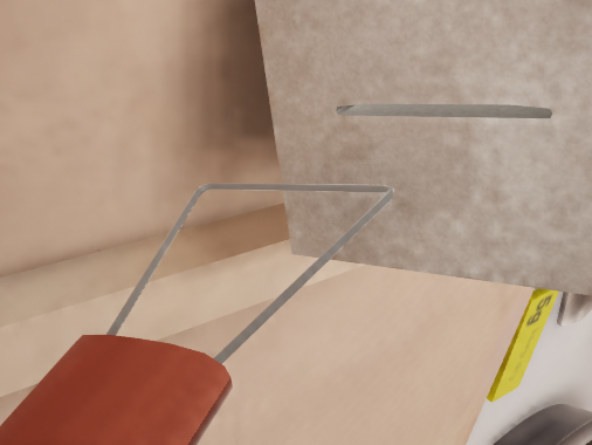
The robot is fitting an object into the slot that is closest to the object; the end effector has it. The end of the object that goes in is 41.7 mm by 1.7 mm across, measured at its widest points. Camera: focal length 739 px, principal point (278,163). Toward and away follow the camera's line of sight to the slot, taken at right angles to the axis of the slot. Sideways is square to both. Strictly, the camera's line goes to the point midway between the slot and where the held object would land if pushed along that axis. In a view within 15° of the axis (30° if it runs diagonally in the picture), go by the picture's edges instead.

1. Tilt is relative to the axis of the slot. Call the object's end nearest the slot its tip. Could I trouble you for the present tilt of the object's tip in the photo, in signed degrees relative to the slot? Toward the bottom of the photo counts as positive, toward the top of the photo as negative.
-12.1°
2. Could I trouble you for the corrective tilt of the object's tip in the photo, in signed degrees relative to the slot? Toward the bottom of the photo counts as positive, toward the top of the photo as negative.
+12.1°
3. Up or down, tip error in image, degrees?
Up 12.1°
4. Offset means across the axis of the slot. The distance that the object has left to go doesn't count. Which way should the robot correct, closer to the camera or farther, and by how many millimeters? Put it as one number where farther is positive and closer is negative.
-23.7 mm
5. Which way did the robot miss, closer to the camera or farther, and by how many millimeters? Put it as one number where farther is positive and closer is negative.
+23.7 mm
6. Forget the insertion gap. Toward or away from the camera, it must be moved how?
Toward the camera
